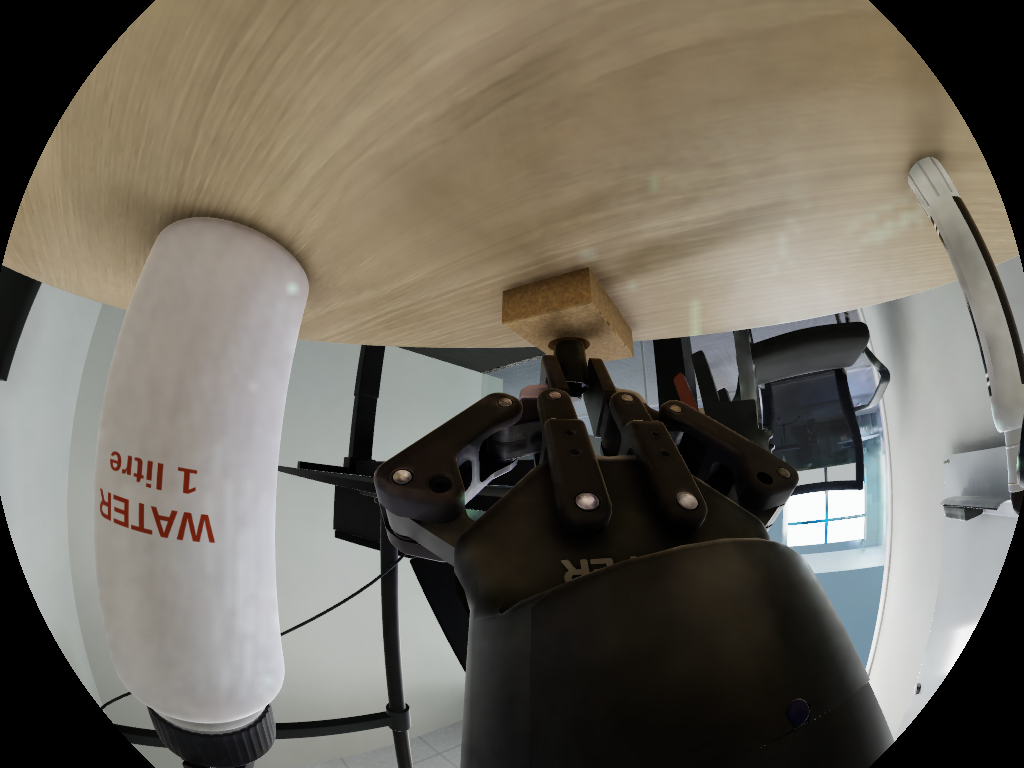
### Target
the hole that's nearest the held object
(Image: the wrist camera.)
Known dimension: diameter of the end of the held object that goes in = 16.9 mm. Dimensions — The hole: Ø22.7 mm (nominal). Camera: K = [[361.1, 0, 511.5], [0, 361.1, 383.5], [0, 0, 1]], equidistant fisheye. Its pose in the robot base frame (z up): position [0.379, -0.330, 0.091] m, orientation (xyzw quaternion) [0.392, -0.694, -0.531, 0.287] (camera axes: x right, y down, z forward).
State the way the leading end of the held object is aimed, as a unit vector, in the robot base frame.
[-0.14, 0.07, -0.99]
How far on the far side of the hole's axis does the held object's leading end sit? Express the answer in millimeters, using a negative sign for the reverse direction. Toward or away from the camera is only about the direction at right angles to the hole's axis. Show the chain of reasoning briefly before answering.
Leading end at [568, 347], hole at [568, 345]
Gap along the axis ≈ 5.1 mm
Pushed straight in, it lands at [568, 337]
Its miss has a component of 7.5 px towards the camera
Scale that way ≈ 0.72 px/mm
Offset = 7.5 / 0.72 = 10.4 mm
So: -10.4
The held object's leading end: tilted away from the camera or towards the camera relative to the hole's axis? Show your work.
If it were straight, the held object would be seen about 68° from end-on
It's seen about 60° from end-on
Its back end leans 68 - 60 = 8° towards the camera, so its leading end points away from the camera
So: Away
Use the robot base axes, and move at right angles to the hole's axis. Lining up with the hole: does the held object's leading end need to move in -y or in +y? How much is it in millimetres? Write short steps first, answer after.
Move right ≈ 0.0 mm, along [-0.38, -0.92, 0.00]
Move away from the camera ≈ 10.3 mm, along [-0.92, 0.38, 0.00]
y: 0.0 × -0.92 + 10.3 × 0.38 = 3.9 mm
So: +y, 3.9 mm
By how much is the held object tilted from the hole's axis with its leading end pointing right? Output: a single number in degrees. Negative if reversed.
-1
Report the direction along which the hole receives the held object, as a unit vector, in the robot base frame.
[0.00, 0.00, -1.00]
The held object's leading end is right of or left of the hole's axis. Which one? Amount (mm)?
0.0 mm
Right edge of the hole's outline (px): [590, 344]
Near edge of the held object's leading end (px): [568, 338]
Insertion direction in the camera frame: [0.02, -0.96, 0.27]
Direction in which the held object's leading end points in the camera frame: [0.03, -0.91, 0.42]
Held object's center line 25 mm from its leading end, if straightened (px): [570, 394]
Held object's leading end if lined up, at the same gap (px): [569, 354]
